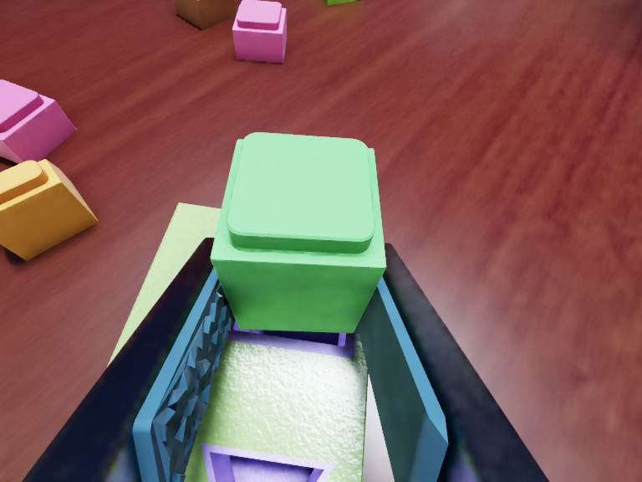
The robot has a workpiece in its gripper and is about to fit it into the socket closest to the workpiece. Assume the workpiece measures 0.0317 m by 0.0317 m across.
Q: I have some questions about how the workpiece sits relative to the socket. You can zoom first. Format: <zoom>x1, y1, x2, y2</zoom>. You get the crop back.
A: <zoom>130, 170, 380, 420</zoom>
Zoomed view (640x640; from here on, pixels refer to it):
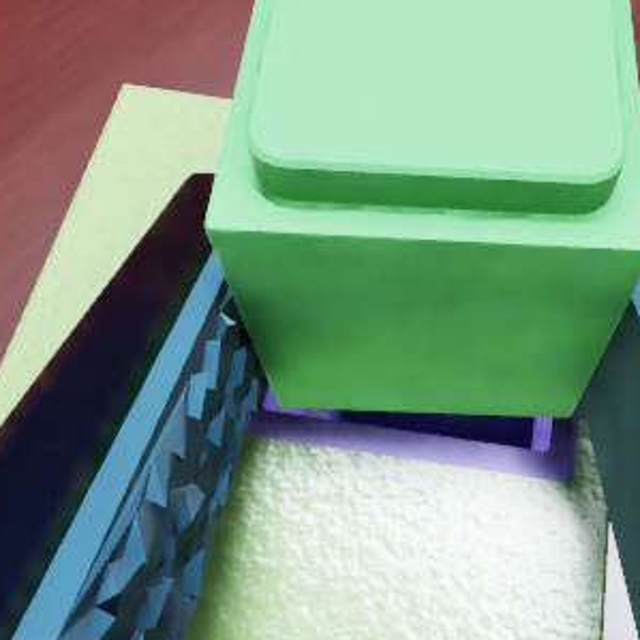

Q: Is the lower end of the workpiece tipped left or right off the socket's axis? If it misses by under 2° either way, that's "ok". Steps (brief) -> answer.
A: Lower end at [433, 280]
30 mm back along its center line: [440, 128]
If it were straight, that would be at [435, 142]
The difference has a component of 4.5 px right
At about 11.44 px/mm, that's 4.5 / 11.44 = 0.4 mm
Its top leans asin(0.4 / 30) = 1° that way, so its lower end points left
Answer: ok

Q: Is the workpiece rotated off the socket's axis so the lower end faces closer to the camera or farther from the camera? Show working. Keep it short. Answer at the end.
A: If it were straight, the workpiece would be seen about 23° from end-on
It's seen about 26° from end-on
Its top leans 26 - 23 = 3° farther from the camera, so its lower end points closer to the camera
Answer: closer

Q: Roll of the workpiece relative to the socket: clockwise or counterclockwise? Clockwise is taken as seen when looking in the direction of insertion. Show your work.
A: Across its lower end, its midline runs from [297, 273] to [566, 286]
Matched to the socket, that would run from [300, 260] to [566, 300]
So it's rolled about 6° counterclockwise
Answer: counterclockwise

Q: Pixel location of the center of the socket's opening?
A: [429, 296]

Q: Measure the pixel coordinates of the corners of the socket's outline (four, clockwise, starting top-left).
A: [327, 164], [572, 200], [549, 452], [262, 409]

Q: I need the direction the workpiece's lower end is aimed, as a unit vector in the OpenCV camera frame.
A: [-0.07, 0.54, 0.84]

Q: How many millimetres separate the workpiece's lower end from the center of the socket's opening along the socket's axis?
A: 3.6 mm

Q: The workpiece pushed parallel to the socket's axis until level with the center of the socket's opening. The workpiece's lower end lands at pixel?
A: [432, 292]

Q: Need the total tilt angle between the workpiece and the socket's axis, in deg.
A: 3
